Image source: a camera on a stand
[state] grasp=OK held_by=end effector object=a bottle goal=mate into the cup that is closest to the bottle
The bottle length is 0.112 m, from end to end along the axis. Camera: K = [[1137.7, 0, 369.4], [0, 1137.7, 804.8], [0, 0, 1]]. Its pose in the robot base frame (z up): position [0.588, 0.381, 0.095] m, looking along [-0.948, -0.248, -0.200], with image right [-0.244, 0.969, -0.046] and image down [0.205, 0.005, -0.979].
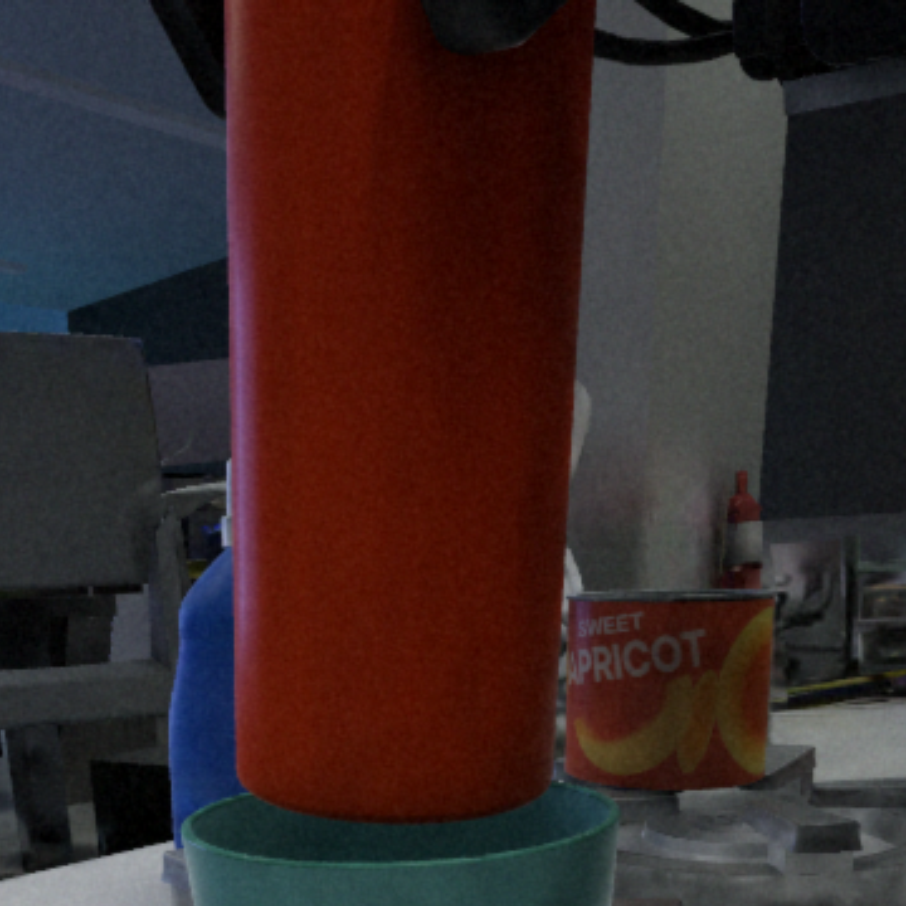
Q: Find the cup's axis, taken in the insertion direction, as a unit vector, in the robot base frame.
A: [0.00, 0.00, -1.00]
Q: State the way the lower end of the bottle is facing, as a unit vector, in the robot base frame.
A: [-0.08, -0.08, -0.99]
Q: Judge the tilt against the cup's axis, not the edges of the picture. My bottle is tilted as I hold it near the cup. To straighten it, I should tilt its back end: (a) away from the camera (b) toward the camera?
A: a
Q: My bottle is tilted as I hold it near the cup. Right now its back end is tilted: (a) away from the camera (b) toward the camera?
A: b
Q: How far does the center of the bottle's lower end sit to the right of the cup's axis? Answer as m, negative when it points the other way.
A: -0.0004
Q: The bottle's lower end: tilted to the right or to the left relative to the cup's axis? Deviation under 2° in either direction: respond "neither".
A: Left
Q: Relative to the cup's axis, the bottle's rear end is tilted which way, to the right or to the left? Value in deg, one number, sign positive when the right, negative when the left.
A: 3
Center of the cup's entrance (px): [399, 810]
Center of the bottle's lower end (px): [393, 778]
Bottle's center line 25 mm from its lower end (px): [398, 550]
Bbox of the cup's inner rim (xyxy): [190, 774, 606, 862]
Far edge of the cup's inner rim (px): [397, 774]
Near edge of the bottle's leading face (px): [394, 828]
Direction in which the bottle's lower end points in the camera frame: [-0.01, 0.95, 0.30]
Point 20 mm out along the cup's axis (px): [391, 631]
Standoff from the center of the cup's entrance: 0.0037 m
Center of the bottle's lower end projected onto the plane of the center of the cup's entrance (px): [395, 811]
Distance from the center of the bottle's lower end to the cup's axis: 0.0005 m
